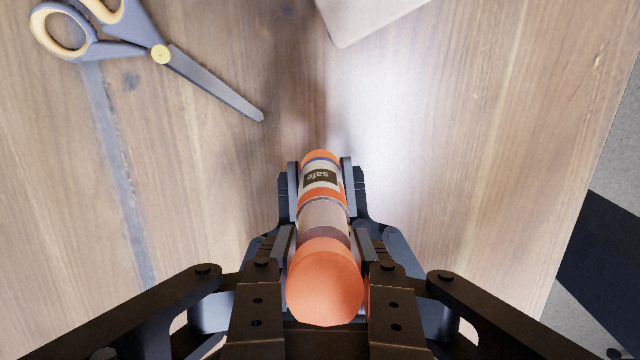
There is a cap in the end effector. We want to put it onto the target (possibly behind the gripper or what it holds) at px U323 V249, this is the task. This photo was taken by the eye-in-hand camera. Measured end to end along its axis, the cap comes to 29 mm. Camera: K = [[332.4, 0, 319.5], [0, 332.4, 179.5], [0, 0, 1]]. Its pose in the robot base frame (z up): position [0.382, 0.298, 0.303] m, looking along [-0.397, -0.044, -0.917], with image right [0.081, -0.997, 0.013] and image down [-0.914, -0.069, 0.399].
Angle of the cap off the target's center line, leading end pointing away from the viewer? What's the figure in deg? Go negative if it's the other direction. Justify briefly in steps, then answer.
If it were straight, the cap would be seen about 39° from end-on
It's seen about 15° from end-on
Its tail end leans 39 - 15 = 24° toward the viewer, so its leading end points away from the viewer
So: +24

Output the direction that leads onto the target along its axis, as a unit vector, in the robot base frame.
[0.00, 0.00, -1.00]

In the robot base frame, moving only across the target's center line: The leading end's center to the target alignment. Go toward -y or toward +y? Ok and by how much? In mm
0.0 mm

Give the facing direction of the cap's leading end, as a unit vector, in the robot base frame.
[-0.40, -0.04, -0.91]

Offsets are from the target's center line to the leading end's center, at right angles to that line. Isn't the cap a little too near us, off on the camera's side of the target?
No

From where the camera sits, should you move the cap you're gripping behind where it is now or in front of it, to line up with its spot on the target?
In front

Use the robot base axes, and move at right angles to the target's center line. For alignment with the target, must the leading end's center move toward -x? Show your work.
Move to the right ≈ 0.5 mm, along [0.11, -0.99, 0.00]
Move away from the viewer ≈ -4.4 mm, along [-0.99, -0.11, 0.00]
x: 0.5 × 0.11 + -4.4 × -0.99 = 4.4 mm
So: No
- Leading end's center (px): (323, 269)
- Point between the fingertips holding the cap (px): (322, 252)
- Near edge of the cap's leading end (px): (321, 236)
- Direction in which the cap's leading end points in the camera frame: [-0.01, 0.01, 1.00]
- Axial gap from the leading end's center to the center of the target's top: 7.9 mm
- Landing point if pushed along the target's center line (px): (322, 257)
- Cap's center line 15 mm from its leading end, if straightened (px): (323, 295)
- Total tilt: 24°
